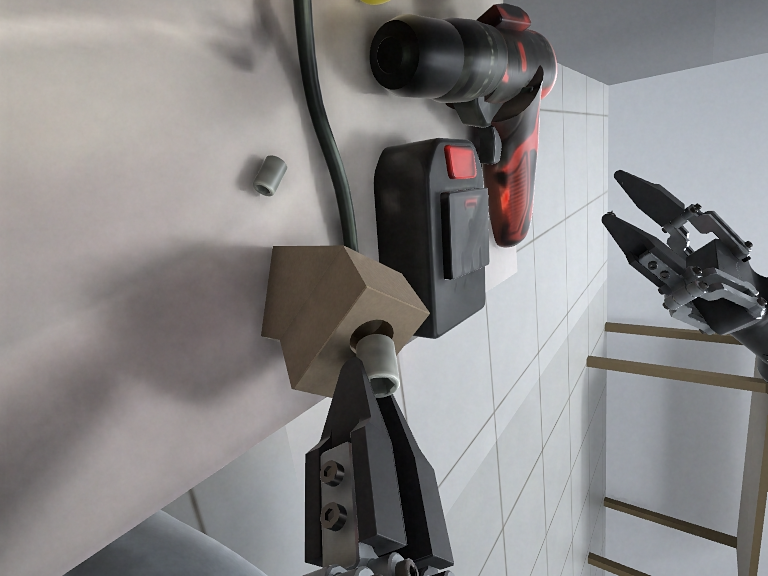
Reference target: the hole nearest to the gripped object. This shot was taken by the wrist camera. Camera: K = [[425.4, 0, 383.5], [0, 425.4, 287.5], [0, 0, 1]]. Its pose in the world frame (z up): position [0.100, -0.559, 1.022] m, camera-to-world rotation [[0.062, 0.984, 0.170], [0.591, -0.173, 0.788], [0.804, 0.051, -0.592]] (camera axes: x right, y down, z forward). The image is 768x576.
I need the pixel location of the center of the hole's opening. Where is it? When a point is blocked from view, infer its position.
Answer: [371, 338]
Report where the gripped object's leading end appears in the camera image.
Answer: [375, 345]
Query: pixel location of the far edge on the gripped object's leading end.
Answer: [380, 356]
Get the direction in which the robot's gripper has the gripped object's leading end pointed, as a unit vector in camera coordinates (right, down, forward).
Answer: [-0.09, -0.67, 0.73]
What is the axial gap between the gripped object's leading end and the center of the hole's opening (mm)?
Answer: 2.3
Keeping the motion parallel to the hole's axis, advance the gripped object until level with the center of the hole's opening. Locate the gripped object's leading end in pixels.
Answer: [373, 341]
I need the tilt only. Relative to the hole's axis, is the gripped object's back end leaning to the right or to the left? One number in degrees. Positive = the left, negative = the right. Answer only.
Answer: 16.0
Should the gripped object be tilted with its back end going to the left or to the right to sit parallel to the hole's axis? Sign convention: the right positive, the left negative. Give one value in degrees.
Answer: 16.0
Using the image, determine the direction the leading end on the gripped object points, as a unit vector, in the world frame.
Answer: [-0.54, 0.64, -0.55]
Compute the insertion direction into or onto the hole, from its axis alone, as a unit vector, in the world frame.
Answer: [-0.43, 0.49, -0.76]
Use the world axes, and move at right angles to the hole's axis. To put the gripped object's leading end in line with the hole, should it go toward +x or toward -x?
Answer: -x
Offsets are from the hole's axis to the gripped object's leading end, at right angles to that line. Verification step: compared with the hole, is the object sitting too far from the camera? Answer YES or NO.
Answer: YES
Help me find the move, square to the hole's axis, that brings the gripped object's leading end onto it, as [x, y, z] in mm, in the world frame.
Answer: [-1.5, -0.9, 0.3]
